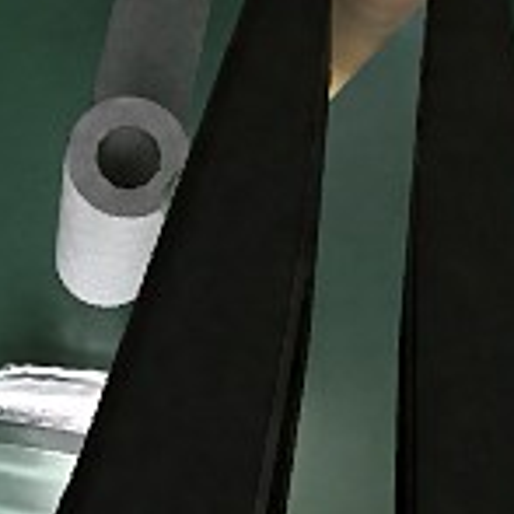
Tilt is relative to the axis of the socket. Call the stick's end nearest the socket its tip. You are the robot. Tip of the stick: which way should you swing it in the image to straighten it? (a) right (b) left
a
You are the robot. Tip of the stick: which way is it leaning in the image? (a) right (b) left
b
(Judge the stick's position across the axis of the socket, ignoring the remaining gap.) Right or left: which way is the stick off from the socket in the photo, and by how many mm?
Right, 4.2 mm
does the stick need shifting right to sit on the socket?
no
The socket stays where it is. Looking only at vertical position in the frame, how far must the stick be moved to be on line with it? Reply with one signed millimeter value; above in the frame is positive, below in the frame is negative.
+6.5 mm
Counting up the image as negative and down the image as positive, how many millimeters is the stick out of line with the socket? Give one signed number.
+6.5 mm
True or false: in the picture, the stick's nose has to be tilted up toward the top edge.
False
